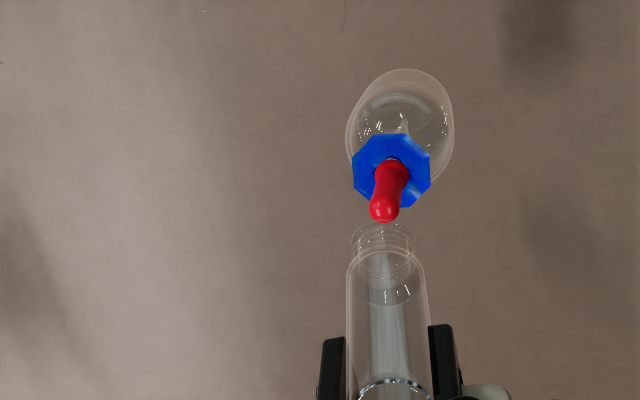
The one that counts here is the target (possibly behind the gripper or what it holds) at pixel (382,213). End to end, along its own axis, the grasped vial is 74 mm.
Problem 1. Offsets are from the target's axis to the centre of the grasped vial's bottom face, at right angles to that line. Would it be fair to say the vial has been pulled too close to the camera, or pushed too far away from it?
pulled

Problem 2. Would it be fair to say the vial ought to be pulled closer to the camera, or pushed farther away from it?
pushed

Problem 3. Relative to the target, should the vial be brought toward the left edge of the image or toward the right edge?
It should be brought toward the left edge.

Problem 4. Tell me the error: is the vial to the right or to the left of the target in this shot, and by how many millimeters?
To the right, 2.4 millimeters

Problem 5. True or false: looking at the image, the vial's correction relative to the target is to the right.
False

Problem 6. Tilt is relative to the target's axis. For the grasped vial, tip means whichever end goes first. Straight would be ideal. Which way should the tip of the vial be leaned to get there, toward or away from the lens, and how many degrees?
Away from the lens, 12°

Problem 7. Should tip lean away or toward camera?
away

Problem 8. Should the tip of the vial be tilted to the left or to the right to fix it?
The tip should be tilted to the right.

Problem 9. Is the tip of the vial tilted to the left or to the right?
The tip is tilted to the left.
